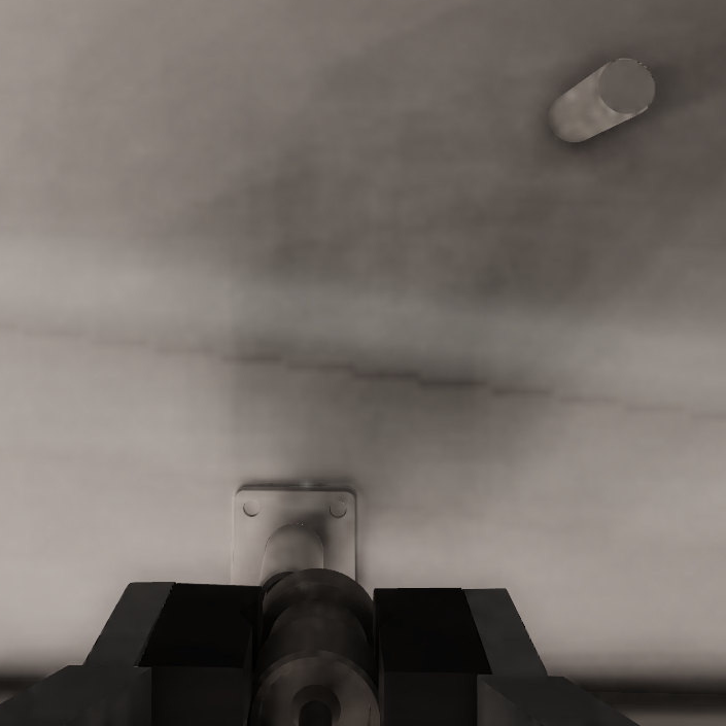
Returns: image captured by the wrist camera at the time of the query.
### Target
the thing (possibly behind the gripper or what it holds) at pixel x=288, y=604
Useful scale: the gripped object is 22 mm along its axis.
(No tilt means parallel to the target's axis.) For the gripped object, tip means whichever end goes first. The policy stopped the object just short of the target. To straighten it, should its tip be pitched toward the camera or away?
Its tip should be pitched away from the camera.
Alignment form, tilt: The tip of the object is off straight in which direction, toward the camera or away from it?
The tip is off straight by 5° toward the camera.
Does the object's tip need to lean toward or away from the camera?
It needs to lean away from the camera.
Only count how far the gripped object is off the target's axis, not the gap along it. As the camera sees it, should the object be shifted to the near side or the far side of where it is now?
the near side
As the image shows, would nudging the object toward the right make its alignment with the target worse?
Yes
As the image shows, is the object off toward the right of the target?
Yes
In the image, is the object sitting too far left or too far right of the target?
Right
